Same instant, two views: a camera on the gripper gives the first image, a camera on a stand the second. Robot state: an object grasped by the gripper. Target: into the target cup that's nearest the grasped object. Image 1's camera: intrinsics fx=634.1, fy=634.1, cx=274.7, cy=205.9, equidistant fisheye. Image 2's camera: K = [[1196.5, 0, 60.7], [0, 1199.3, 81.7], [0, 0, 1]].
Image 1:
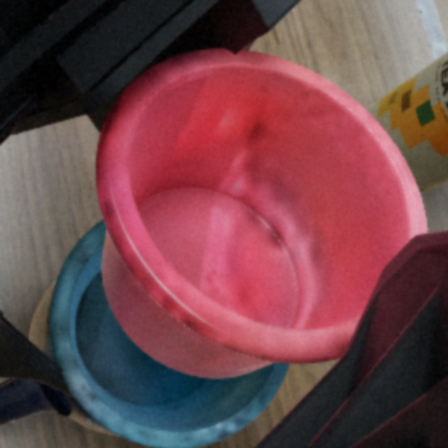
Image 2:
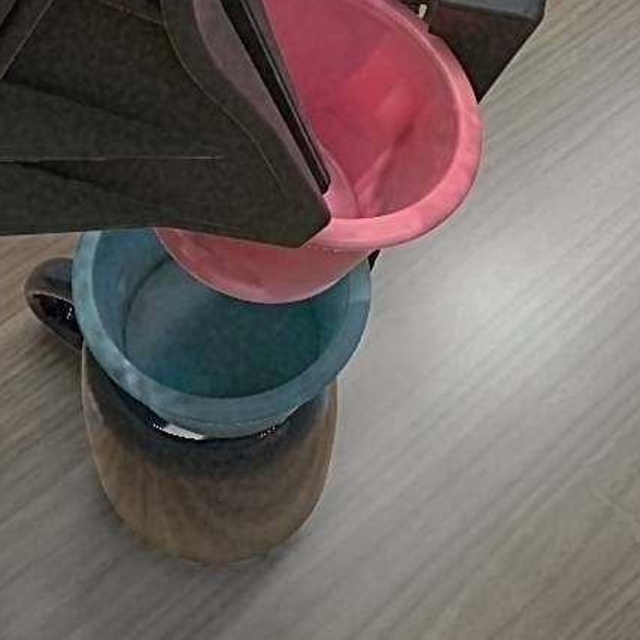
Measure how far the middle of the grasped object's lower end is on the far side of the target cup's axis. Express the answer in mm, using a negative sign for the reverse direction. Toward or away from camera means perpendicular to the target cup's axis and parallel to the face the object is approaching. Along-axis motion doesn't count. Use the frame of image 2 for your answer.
+5
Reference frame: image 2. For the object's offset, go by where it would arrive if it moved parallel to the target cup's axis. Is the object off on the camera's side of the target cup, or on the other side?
the other side
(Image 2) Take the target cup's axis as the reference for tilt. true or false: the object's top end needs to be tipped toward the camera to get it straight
true
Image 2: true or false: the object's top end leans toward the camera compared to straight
false
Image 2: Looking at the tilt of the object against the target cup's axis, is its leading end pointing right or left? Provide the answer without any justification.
left
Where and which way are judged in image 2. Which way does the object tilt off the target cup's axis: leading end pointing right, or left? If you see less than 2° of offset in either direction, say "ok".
left
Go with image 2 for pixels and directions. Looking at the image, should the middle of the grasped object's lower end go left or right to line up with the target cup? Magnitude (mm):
left, 8 mm
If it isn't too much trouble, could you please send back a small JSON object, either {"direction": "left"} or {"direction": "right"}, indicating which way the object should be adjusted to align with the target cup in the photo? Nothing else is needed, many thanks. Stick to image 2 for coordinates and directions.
{"direction": "left"}
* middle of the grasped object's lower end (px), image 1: [204, 277]
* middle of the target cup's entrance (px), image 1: [178, 322]
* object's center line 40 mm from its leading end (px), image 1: [268, 197]
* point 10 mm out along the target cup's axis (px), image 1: [187, 320]
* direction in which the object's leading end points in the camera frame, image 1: [-0.41, 0.49, 0.77]
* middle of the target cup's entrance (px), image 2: [218, 273]
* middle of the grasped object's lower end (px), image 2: [252, 201]
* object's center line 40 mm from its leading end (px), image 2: [308, 106]
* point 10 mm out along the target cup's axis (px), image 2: [218, 257]
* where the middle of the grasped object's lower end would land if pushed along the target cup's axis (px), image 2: [250, 255]
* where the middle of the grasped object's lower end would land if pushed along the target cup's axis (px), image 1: [175, 290]
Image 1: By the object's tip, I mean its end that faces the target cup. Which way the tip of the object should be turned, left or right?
It should be turned to the right.
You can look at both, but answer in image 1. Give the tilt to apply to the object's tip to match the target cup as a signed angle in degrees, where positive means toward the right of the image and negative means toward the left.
+3°
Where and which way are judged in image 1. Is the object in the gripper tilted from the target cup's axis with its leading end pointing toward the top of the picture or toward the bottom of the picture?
down
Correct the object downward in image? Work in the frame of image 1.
Yes
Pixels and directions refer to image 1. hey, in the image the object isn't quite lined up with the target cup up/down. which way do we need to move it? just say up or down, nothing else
down
